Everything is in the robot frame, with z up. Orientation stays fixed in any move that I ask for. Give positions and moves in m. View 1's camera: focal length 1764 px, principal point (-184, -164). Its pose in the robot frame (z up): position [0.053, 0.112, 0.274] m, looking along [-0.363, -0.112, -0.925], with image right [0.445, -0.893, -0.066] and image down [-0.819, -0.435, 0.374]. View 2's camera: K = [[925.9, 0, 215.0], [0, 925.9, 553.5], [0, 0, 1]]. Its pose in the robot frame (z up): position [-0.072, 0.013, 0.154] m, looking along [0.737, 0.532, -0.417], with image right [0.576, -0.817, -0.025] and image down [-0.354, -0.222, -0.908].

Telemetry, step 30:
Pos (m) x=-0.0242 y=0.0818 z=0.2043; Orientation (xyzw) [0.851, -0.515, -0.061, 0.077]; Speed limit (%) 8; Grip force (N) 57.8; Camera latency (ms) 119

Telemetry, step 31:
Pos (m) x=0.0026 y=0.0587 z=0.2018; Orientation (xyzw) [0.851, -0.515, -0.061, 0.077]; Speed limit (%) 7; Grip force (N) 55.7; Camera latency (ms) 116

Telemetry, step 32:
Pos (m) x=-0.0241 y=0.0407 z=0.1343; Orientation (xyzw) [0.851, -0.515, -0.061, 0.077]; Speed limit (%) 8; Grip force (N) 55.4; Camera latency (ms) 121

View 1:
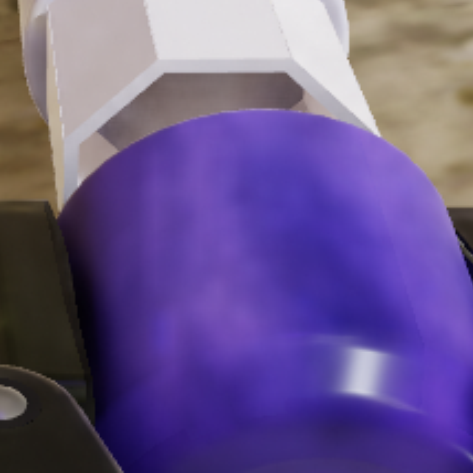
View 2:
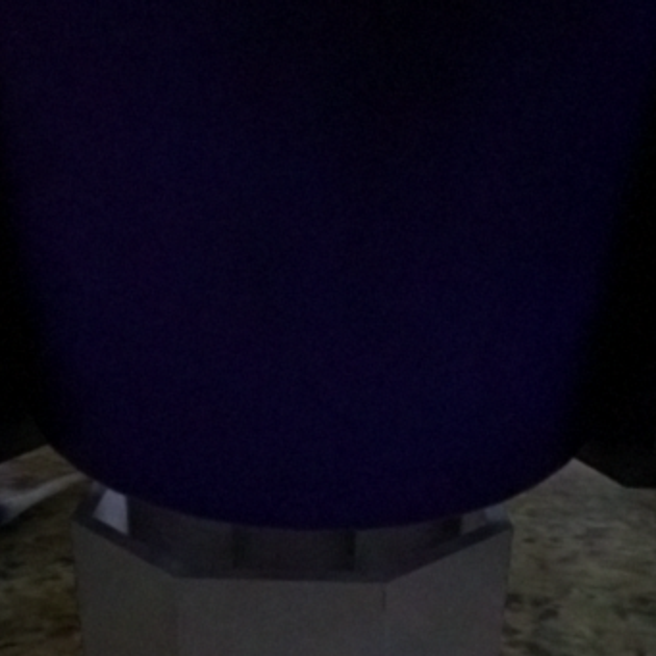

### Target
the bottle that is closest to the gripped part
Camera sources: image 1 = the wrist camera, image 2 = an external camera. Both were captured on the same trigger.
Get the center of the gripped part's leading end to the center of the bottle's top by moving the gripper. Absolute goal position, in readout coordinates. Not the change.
x=-0.0231 y=0.0423 z=0.1272
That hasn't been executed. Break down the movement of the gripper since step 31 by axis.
x=-0.0267 y=-0.0180 z=-0.0675
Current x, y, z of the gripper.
x=-0.0241 y=0.0407 z=0.1343
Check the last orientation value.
[0.851, -0.515, -0.061, 0.077]
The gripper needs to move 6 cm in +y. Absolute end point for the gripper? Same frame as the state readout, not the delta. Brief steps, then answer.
Now at x=-0.0241 y=0.0407 z=0.1343
Move by x=0.0000 y=0.0600 z=0.0000
x: -0.0241 + 0.0000 = -0.0241
y: 0.0407 + 0.0600 = 0.1007
z: 0.1343 + 0.0000 = 0.1343
Answer: x=-0.0241 y=0.1007 z=0.1343
